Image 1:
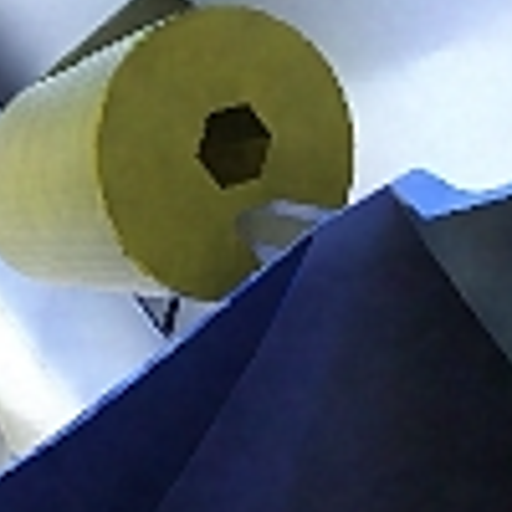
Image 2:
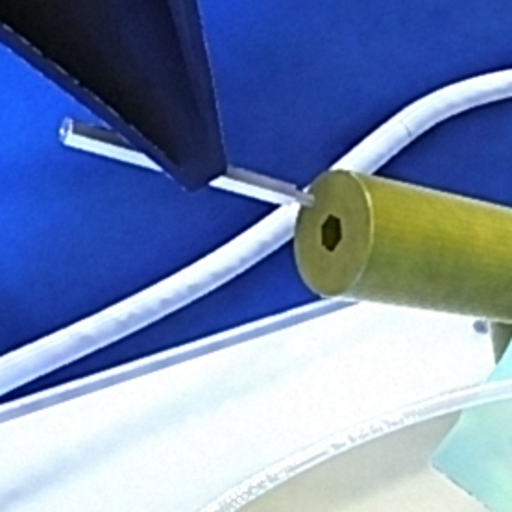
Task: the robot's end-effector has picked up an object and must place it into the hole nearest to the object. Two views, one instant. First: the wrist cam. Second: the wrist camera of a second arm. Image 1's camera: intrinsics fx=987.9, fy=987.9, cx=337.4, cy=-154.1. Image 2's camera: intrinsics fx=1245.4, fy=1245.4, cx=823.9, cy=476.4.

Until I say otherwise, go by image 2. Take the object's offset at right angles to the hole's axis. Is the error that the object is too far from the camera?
Yes

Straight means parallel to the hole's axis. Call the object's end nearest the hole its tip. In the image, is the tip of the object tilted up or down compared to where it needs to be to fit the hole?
down

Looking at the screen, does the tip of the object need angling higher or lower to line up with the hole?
Higher

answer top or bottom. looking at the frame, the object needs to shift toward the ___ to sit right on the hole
bottom

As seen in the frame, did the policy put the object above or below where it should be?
Above

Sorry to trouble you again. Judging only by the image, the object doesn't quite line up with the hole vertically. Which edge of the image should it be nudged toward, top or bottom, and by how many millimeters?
Bottom, 6.1 mm

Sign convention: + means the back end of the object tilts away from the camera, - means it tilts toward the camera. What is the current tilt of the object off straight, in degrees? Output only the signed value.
+5.9
